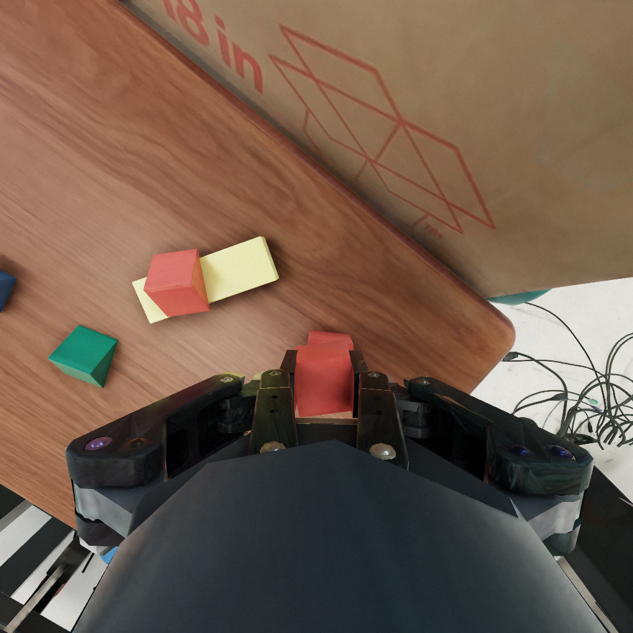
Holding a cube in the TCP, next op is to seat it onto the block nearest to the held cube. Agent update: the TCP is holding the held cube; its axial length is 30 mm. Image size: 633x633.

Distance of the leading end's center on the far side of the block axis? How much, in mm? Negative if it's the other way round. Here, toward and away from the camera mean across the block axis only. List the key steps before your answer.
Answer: Leading end at (323,366), block at (327,365)
Gap along the axis ≈ 10.9 mm
Pushed straight on, it lands at (323,360)
Its miss has a component of 5.1 px towards the camera
Scale that way ≈ 1.54 px/mm
Offset = 5.1 / 1.54 = 3.3 mm
So: -3.3
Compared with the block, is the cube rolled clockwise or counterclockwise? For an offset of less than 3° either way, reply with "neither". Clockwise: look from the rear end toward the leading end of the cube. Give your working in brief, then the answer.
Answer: Across its leading end, its midline runs from (299,369) to (348,363)
Matched to the block, that would run from (299,363) to (348,369)
So it's rolled about 15° counterclockwise
So: counterclockwise
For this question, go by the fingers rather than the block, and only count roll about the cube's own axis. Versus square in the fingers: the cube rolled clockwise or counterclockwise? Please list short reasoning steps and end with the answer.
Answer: Across its leading end, its midline runs from (299,369) to (348,363)
Square in the fingers, that would run from (298,366) to (349,366)
So it's rolled about 9° counterclockwise
So: counterclockwise
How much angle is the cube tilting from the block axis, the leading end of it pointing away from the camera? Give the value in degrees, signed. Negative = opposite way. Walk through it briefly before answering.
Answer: Leading end at (323,366)
30 mm back along its center line: (324,387)
If it were straight, that would be at (324,387)
The difference has a component of 0.8 px away from the camera
At about 1.93 px/mm, that's 0.8 / 1.93 = 0.4 mm
Its rear end leans asin(0.4 / 30) = 1° that way, so its leading end points towards the camera
So: -1
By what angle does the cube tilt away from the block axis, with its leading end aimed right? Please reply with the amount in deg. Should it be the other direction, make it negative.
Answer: 0
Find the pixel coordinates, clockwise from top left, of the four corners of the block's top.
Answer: (307,339), (354,345), (347,390), (302,385)
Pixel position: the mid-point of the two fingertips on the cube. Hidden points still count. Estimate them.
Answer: (323,366)
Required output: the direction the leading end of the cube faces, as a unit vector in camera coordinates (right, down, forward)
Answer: [0.01, -0.19, 0.98]
